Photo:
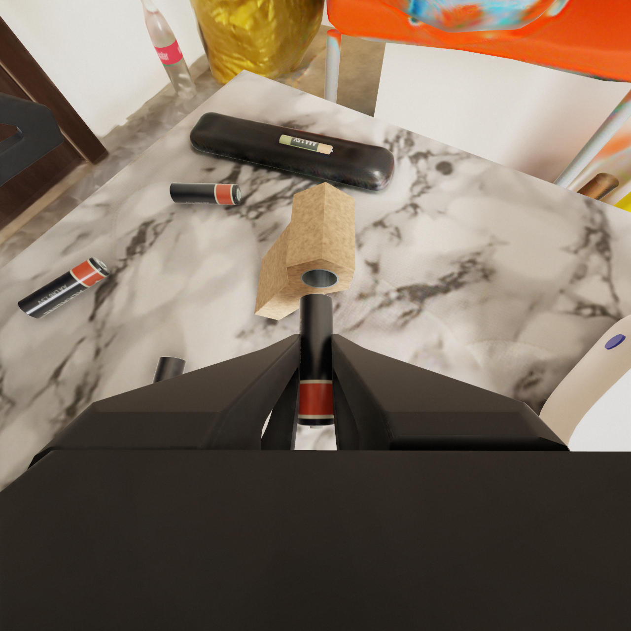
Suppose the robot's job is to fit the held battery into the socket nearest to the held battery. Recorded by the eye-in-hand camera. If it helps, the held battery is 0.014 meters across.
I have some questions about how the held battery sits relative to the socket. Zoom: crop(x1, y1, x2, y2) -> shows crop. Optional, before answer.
crop(200, 260, 430, 490)
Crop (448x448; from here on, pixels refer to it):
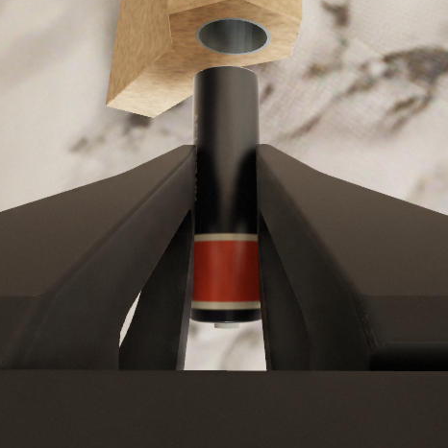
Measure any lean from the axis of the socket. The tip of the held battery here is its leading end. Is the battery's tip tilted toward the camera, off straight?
Yes.
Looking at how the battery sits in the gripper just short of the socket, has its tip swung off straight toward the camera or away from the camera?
Its tip has swung 4° toward the camera.
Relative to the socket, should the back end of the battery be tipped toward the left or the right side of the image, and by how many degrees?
Toward the left side, 3 degrees
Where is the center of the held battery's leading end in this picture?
[225, 76]
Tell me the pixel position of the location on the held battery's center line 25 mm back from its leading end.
[226, 193]
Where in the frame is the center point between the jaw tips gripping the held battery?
[226, 173]
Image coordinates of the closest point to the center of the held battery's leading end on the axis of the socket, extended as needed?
[230, 79]
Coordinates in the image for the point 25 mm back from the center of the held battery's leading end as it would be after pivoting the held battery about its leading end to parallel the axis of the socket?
[219, 191]
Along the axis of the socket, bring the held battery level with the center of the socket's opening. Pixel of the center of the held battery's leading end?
[228, 35]
